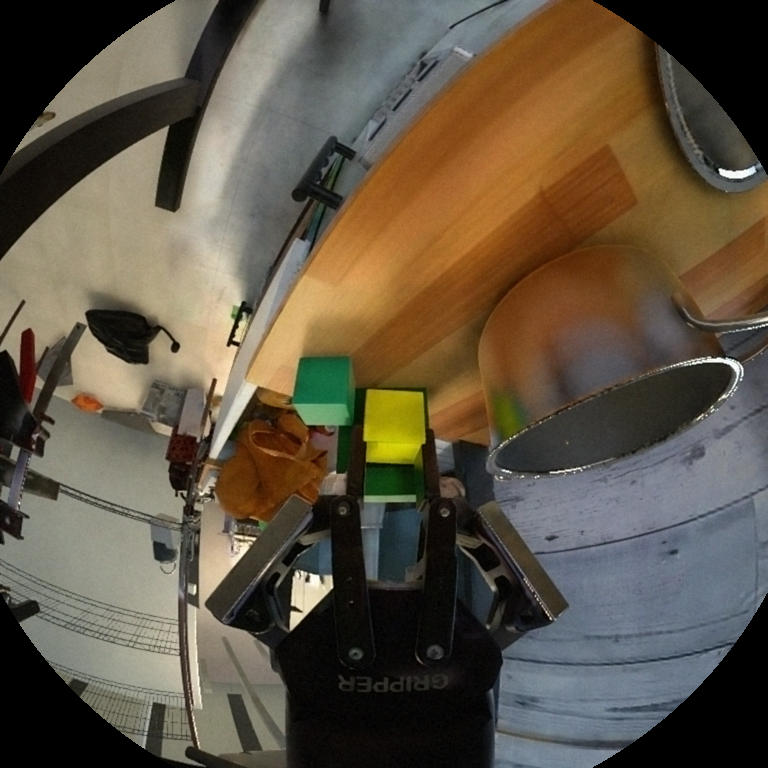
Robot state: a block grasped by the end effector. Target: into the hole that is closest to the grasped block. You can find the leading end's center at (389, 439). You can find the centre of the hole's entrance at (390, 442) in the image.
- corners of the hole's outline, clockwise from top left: (364, 418), (415, 418), (417, 467), (363, 467)
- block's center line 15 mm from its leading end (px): (392, 427)
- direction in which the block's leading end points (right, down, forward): [-0.07, 0.57, 0.82]
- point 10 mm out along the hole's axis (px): (390, 436)
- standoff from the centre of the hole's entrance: 6.7 mm
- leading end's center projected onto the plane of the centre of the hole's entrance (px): (389, 443)
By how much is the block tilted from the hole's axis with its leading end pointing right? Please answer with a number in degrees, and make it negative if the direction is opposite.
-5
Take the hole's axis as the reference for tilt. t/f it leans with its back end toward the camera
false
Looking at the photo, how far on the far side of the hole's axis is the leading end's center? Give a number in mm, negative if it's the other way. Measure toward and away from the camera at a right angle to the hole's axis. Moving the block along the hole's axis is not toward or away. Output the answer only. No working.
-0.6
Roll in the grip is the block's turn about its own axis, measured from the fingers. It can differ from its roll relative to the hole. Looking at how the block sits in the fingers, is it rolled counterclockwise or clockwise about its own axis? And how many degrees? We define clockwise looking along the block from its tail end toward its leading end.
0 degrees
